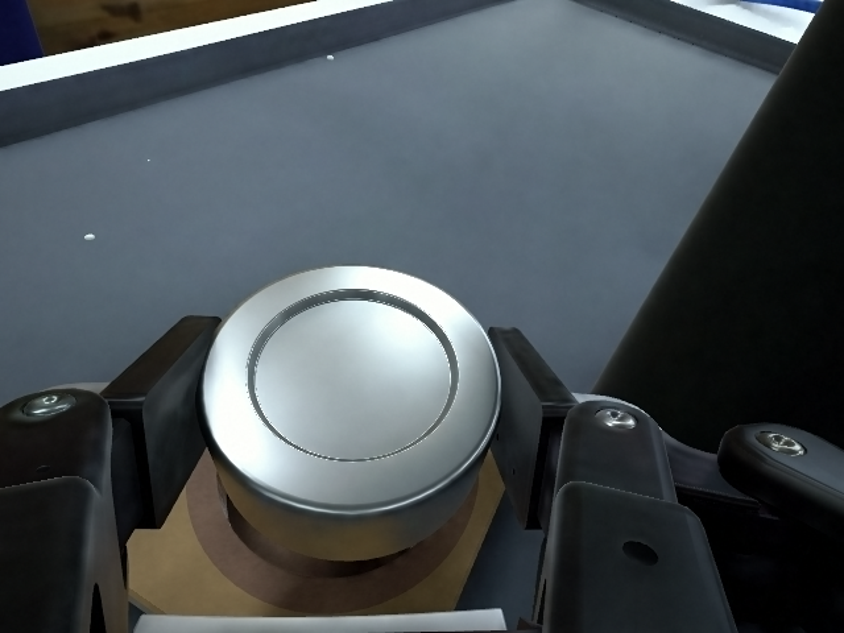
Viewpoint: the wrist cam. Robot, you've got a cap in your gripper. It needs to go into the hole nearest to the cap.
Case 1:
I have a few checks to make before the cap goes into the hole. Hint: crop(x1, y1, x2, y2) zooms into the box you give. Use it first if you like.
crop(190, 193, 630, 633)
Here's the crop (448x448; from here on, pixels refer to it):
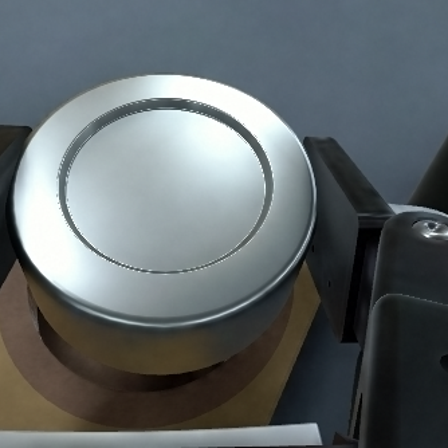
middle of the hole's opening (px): (151, 266)
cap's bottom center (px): (167, 235)
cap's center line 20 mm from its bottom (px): (168, 180)
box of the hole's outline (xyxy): [28, 172, 266, 391]
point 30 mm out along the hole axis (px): (148, 196)
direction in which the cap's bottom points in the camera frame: [-0.11, 0.66, 0.74]
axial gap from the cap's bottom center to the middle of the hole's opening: 22.1 mm
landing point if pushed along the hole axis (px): (166, 282)
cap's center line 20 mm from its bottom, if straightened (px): (167, 179)

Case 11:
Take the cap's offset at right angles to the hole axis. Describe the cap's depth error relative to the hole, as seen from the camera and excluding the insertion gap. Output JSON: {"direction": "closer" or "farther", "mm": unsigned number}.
{"direction": "closer", "mm": 4.6}

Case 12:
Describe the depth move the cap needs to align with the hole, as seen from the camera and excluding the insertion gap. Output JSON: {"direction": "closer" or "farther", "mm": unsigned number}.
{"direction": "farther", "mm": 4.6}
